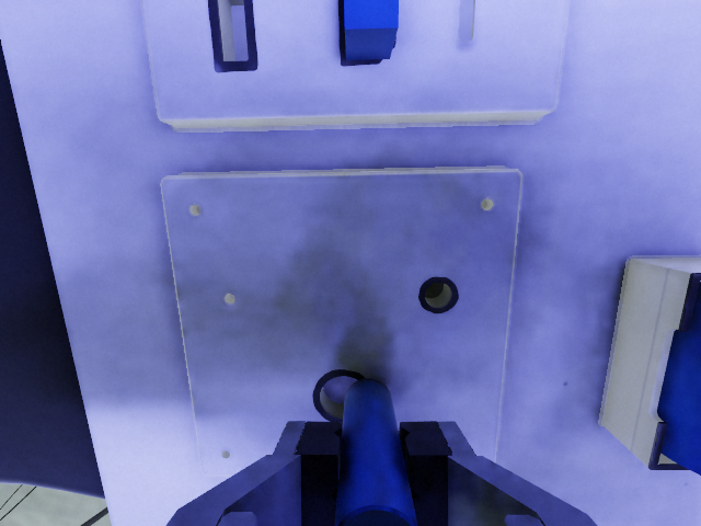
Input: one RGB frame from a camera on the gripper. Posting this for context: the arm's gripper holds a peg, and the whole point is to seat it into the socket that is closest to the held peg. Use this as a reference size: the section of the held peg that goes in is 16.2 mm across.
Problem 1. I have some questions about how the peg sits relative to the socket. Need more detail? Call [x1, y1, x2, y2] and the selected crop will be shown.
[230, 266, 490, 526]
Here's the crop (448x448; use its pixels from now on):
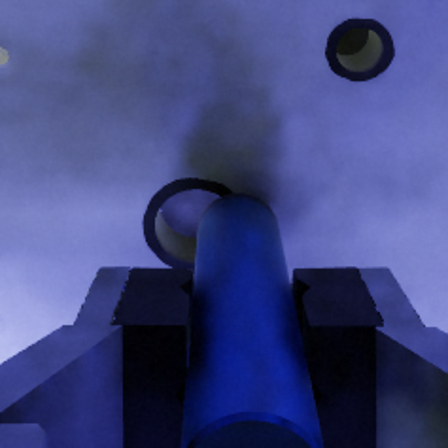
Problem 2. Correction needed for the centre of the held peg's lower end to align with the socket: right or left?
left
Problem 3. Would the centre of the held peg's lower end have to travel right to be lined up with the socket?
no
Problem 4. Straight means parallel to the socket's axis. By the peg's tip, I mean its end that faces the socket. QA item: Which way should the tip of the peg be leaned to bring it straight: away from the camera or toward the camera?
The tip should be leaned 6° toward the camera.
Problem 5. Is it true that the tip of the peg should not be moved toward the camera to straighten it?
No
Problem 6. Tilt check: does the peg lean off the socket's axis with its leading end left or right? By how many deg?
1° right
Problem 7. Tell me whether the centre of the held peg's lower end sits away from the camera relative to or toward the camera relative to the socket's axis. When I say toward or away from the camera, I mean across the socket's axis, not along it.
toward
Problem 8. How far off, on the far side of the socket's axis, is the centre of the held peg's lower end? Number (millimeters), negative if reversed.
-1
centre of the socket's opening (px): [196, 227]
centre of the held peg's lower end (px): [238, 230]
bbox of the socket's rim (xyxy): [154, 189, 237, 263]
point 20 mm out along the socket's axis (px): [191, 303]
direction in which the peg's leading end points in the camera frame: [0.03, -0.10, 0.99]
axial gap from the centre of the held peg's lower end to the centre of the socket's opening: 3 mm
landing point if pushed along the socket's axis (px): [237, 222]
